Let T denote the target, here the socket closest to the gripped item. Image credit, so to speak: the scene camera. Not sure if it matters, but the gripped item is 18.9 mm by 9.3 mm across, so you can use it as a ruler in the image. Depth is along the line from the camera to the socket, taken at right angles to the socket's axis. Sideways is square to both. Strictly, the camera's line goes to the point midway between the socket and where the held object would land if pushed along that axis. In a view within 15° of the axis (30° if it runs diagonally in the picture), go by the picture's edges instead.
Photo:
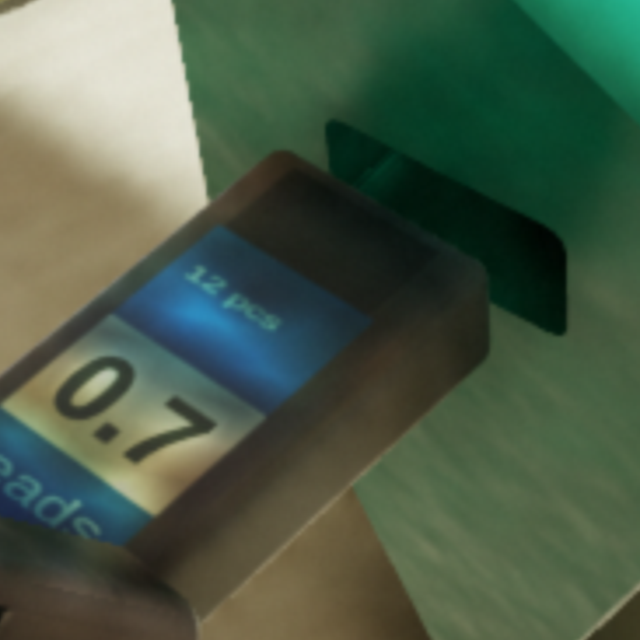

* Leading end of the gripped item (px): (389, 244)
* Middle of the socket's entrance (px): (444, 227)
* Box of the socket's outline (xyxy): [322, 112, 567, 343]
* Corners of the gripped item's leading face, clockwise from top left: (279, 133), (497, 261), (500, 357), (291, 230)
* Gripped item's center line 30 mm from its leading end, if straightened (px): (81, 543)
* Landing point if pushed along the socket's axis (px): (412, 222)

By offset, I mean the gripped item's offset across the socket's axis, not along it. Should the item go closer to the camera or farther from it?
Closer

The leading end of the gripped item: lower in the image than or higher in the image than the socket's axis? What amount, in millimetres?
Higher, 1.7 mm

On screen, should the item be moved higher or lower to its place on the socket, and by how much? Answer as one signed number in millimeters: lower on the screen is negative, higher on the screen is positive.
-1.7 mm

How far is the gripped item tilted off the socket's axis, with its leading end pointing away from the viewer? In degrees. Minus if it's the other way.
-0.9

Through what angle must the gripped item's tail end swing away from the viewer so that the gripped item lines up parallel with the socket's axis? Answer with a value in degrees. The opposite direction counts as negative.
-0.9

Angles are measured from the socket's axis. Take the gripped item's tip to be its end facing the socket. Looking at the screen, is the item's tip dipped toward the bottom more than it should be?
Yes

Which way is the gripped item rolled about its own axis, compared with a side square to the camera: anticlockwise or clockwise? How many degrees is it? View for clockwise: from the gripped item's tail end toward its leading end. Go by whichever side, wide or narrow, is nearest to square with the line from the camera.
Anticlockwise, 33.7 degrees
